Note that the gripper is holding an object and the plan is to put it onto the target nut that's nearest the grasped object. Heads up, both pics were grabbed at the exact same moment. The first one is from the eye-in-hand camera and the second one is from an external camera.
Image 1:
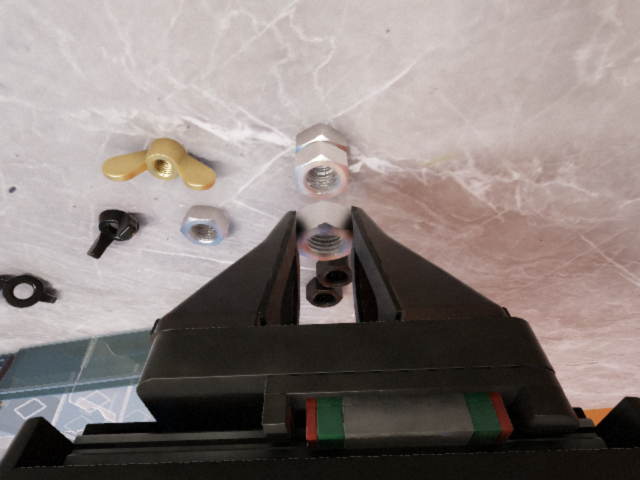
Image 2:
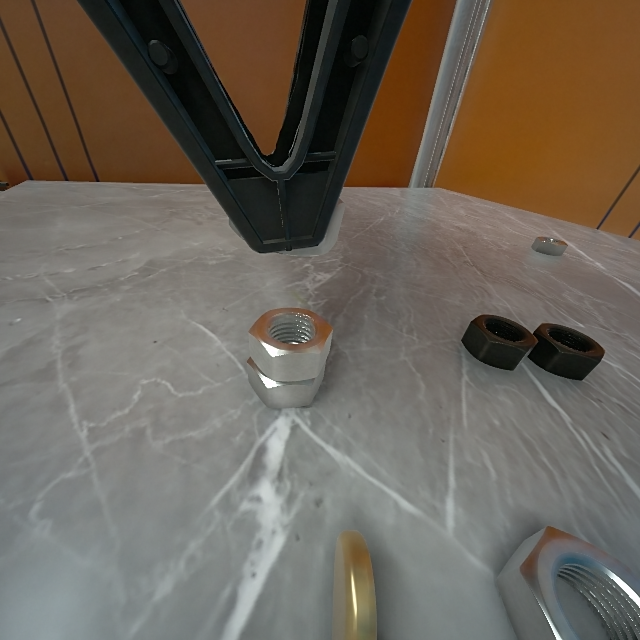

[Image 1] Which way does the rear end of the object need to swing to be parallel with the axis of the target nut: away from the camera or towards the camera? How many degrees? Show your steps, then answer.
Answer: Leading end at (324, 220)
10 mm back along its center line: (325, 241)
If it were straight, that would be at (324, 239)
The difference has a component of 2.1 px away from the camera
At about 1.71 px/mm, that's 2.1 / 1.71 = 1.2 mm
Its rear end leans asin(1.2 / 10) = 7° that way, so its leading end points towards the camera
Answer: 7° towards
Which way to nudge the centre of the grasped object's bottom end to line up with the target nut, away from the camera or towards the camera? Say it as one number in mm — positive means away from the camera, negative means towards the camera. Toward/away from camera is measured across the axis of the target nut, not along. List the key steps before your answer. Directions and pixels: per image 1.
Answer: Image 1: leading end at (324, 220), target nut at (321, 180)
Image 2: leading end at (284, 238), target nut at (291, 326)
Let g be the gap along the axis, d the offset away from image 1's camera, and s the offset to the right in image 1
s ≈ 0.6 mm
In image 1 it looks 15.6 mm out along the axis: 0.65 g + 0.76 d = 15.6
In image 2 it looks -2.6 mm across the axis (right is positive): 0.99 d - 0.13 s = -2.6
Solving: g = 27.0 mm, d = -2.5 mm
Answer: +2.5
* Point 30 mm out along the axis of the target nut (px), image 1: (323, 230)
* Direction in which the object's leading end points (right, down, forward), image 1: [-0.02, -0.83, 0.55]
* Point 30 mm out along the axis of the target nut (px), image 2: (295, 228)
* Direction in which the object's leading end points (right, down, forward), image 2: [-0.21, 0.82, 0.54]
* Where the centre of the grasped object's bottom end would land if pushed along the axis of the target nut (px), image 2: (283, 325)
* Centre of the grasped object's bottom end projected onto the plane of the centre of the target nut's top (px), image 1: (322, 176)
